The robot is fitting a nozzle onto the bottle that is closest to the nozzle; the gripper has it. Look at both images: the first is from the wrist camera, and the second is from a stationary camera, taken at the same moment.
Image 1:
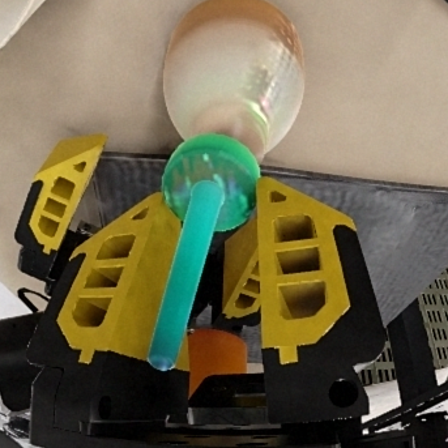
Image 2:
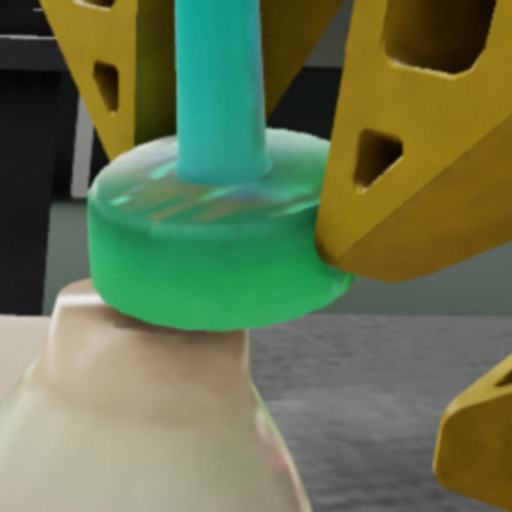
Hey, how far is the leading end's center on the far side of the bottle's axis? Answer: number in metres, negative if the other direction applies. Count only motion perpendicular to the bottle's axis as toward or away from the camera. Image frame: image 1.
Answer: 0.0066

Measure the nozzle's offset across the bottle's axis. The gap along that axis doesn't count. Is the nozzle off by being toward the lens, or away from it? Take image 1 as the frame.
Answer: Away from the lens, 6.6 mm.

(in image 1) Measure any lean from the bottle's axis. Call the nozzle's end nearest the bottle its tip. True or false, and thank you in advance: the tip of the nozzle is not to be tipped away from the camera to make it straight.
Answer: True

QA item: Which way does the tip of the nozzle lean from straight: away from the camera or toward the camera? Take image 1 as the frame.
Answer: The tip leans 12° away from the camera.

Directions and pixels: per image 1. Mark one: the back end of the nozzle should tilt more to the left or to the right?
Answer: right

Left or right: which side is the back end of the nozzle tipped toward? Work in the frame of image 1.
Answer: Left

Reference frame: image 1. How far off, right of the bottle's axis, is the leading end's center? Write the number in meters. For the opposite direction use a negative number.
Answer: -0.0046

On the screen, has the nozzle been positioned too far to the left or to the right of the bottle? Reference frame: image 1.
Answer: It has been positioned too far to the left.

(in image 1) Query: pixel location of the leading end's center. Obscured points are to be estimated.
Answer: (214, 175)

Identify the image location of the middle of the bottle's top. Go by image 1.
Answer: (229, 151)

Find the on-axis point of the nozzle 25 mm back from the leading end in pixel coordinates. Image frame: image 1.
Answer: (200, 217)

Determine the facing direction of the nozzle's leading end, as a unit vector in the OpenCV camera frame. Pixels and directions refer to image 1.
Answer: [0.11, -0.50, 0.86]

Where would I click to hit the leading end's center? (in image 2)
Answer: (221, 270)

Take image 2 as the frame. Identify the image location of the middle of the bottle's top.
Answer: (151, 303)

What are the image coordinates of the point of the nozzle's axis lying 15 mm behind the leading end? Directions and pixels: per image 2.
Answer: (222, 150)

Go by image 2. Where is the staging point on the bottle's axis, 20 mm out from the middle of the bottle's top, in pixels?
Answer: (172, 141)

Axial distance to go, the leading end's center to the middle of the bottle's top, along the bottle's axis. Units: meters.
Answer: 0.0055 m

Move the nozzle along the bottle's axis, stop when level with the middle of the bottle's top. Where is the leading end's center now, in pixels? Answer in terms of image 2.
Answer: (214, 313)

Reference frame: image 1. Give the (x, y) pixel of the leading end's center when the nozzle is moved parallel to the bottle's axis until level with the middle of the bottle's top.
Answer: (215, 165)

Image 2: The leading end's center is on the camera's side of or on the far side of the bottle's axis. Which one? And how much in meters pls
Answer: 0.0013 m to the camera's side

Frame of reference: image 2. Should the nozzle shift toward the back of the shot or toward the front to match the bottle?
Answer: Toward the back
